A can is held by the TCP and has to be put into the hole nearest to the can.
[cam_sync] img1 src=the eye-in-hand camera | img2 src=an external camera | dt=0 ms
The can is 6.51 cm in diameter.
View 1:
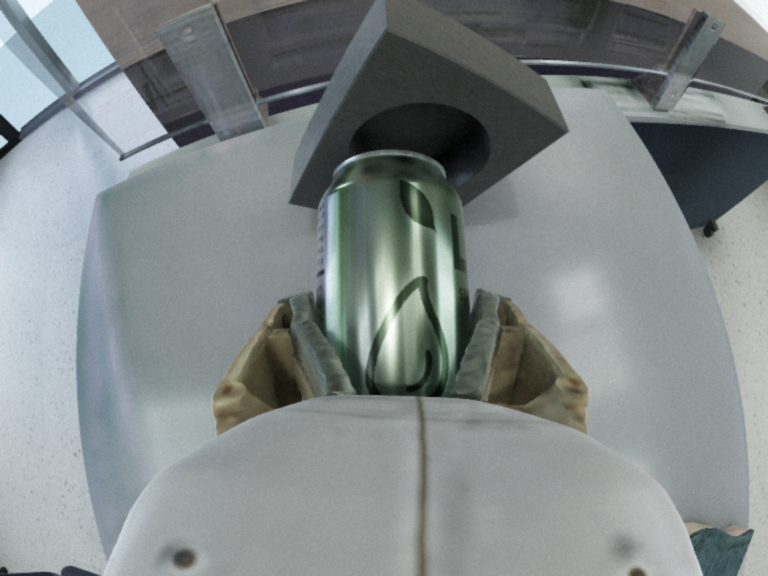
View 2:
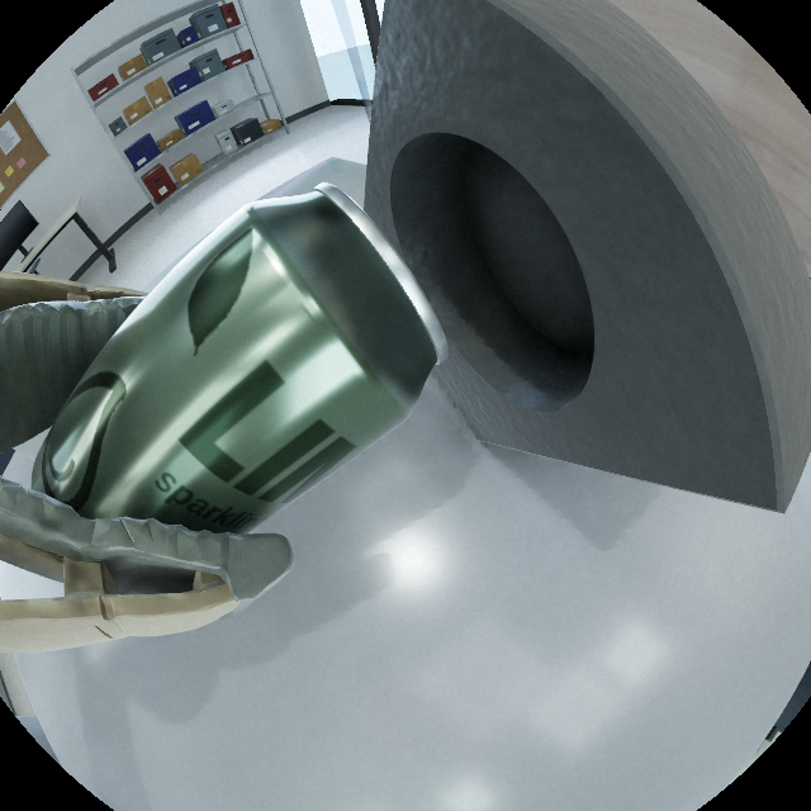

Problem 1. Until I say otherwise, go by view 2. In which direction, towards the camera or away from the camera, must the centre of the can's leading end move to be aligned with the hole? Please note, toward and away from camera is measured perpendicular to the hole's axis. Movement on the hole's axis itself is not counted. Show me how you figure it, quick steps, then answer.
View 2: leading end at (382, 271), hole at (470, 282)
View 1: leading end at (389, 178), hole at (420, 155)
Let g be the gap along the axis, d the offset away from view 2's camera, and s the offset downward in view 2
s ≈ -12.1 mm
In view 2 it looks 17.1 mm out along the axis: 0.89 g + 0.45 d + 0.04 s = 17.1
In view 1 it looks -15.6 mm across the axis (right is positive): -0.76 d + 0.65 s = -15.6
Solving: g = 14.6 mm, d = 10.2 mm
So: towards

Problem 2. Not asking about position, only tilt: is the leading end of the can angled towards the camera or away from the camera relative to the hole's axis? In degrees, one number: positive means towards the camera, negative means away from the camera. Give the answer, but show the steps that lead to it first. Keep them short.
If it were straight, the can would be seen about 75° from end-on
It's seen about 81° from end-on
Its tail end leans 81 - 75 = 6° away from the camera, so its leading end points towards the camera
So: 6

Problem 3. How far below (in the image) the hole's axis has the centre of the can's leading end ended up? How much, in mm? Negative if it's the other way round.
-12.1

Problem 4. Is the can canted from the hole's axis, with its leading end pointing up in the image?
yes
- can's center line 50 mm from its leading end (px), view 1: (392, 282)
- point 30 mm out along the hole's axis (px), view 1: (424, 205)
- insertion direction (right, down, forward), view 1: [-0.02, -0.95, 0.31]
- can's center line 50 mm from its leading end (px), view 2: (227, 393)
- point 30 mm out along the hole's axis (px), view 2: (358, 346)
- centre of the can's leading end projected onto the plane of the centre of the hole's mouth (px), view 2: (431, 247)
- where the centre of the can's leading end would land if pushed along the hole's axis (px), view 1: (388, 155)
